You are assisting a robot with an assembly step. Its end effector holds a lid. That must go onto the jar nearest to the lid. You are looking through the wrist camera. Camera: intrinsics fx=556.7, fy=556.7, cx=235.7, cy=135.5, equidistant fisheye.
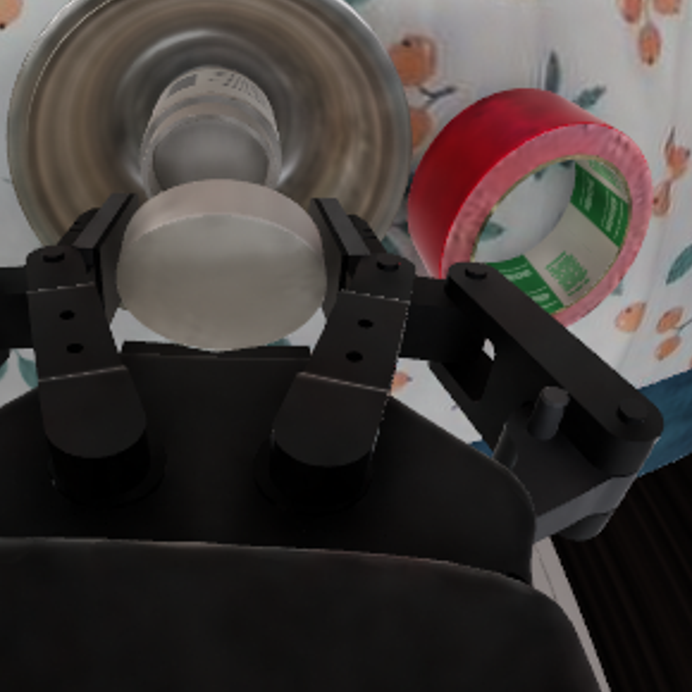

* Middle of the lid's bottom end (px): (222, 256)
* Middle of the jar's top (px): (209, 178)
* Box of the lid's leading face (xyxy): [124, 178, 321, 316]
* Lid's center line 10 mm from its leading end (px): (221, 286)
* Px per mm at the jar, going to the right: 3.2
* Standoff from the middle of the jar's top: 39.1 mm
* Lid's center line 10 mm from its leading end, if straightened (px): (221, 279)
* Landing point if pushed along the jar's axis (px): (223, 188)
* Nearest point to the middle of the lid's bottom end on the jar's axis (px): (204, 244)
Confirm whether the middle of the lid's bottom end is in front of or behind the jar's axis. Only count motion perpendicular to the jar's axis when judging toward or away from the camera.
Behind
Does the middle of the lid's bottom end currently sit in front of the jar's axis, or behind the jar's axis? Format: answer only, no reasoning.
Behind
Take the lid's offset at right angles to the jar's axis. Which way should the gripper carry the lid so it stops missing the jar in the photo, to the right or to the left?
It should carry it to the left.
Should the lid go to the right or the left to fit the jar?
It should go to the left.
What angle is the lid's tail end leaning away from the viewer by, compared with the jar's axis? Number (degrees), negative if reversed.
13
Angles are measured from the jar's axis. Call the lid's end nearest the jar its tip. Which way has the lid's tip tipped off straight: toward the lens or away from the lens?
Toward the lens, by 13°.
